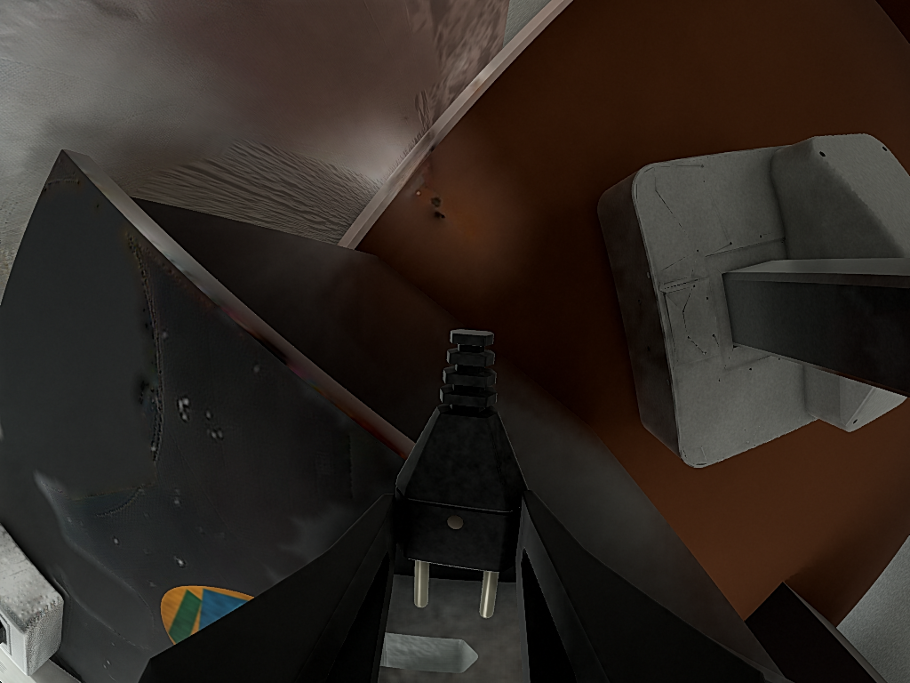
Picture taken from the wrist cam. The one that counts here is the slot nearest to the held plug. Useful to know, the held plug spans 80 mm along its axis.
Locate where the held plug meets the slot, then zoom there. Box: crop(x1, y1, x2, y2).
crop(180, 173, 690, 683)
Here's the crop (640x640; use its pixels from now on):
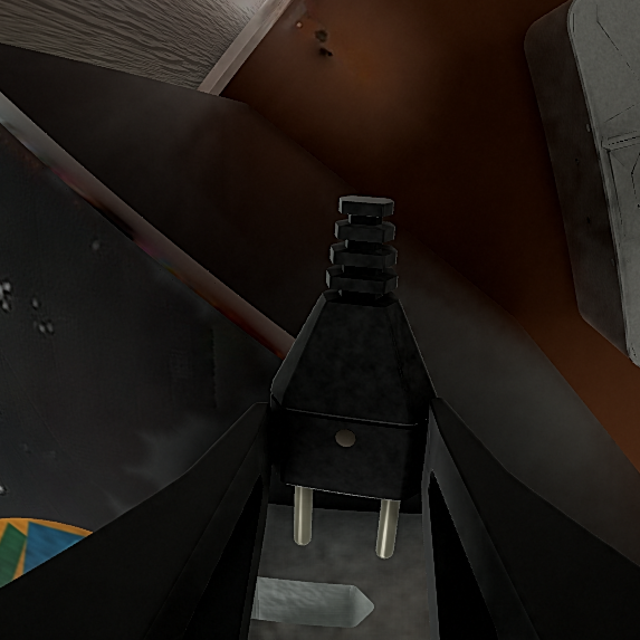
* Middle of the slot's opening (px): (301, 602)
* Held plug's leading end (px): (342, 550)
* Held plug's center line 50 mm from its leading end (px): (356, 355)
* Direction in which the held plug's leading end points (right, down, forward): [-0.06, 0.99, 0.13]
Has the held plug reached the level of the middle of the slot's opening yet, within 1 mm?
No
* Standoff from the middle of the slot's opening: 17.2 mm
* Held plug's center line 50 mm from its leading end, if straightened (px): (360, 355)
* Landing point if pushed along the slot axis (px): (337, 599)
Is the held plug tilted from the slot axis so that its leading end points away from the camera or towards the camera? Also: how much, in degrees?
0.0°
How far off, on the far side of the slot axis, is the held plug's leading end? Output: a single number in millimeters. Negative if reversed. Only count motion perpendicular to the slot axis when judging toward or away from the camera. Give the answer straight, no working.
+2.0
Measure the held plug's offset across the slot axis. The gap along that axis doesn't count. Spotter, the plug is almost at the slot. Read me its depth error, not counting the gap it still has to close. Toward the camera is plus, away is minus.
-2.0 mm
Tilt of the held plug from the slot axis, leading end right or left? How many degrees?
Right, 0.8°
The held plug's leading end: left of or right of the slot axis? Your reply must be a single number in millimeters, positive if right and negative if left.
+8.7
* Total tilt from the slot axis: 0.8°
